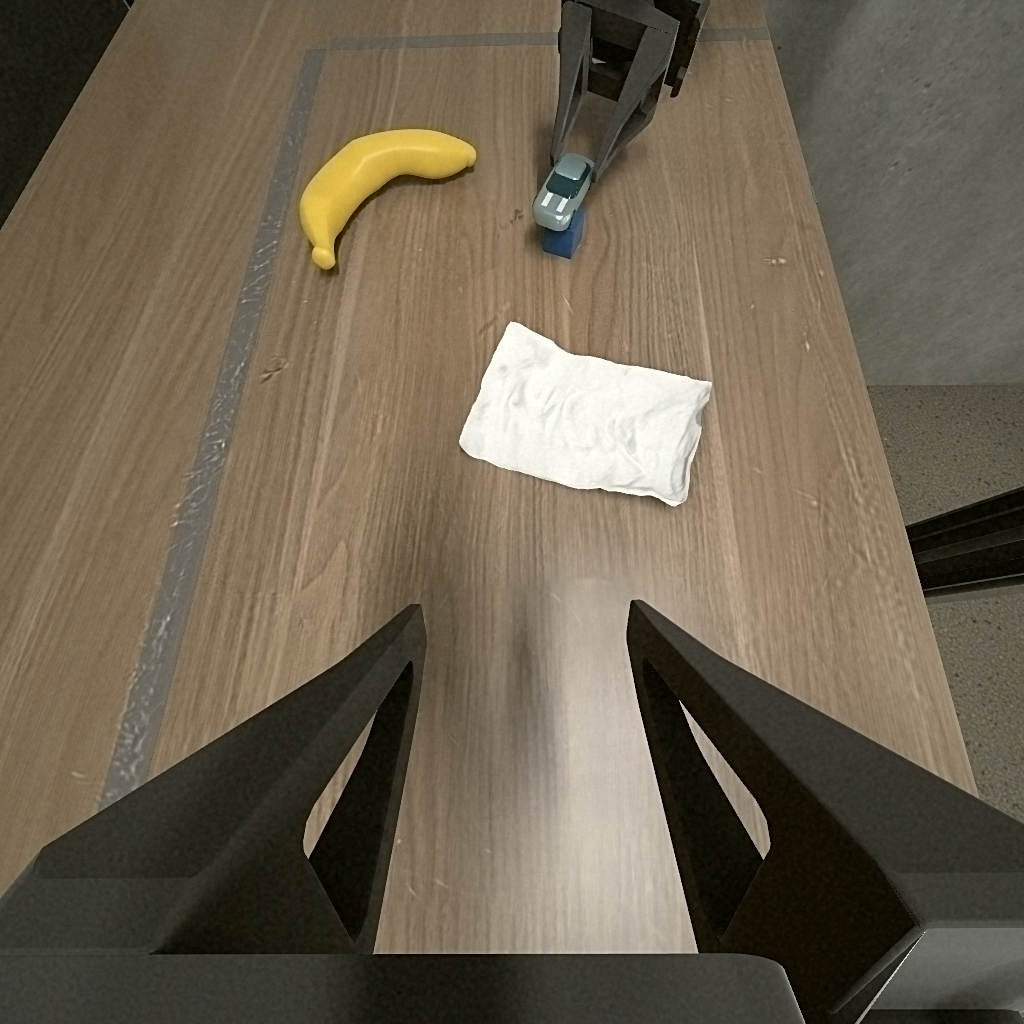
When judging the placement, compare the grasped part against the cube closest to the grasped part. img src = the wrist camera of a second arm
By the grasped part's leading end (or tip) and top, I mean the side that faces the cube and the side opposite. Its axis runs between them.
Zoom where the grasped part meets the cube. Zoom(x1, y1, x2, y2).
zoom(510, 140, 610, 240)
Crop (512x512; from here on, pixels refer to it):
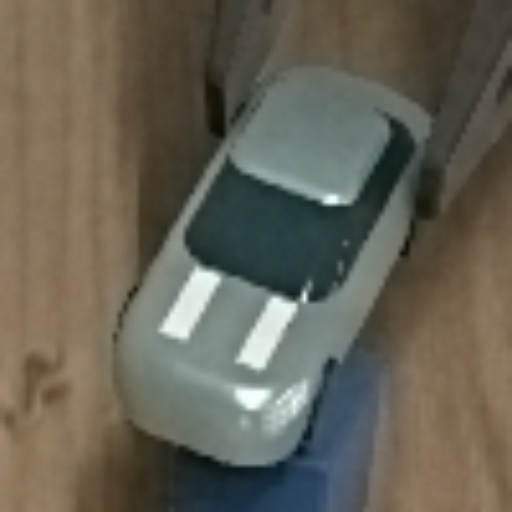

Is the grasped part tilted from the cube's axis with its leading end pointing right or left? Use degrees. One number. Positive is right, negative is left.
-6

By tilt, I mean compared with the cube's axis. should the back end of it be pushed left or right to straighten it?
left

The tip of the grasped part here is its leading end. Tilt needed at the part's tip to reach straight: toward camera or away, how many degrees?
Toward, 2°

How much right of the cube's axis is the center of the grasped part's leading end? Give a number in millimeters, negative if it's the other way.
-3

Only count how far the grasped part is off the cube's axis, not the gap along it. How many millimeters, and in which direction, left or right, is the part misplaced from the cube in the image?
3 mm, left

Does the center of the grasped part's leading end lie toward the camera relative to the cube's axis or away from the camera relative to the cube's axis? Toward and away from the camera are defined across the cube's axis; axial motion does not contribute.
away

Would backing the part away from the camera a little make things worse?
Yes
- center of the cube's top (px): [281, 389]
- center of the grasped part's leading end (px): [270, 307]
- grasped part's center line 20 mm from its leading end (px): [294, 170]
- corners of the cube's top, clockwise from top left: [234, 312], [390, 354], [330, 468], [171, 424]
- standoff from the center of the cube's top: 4 mm
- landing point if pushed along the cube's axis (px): [268, 330]
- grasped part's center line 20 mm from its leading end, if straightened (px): [281, 165]
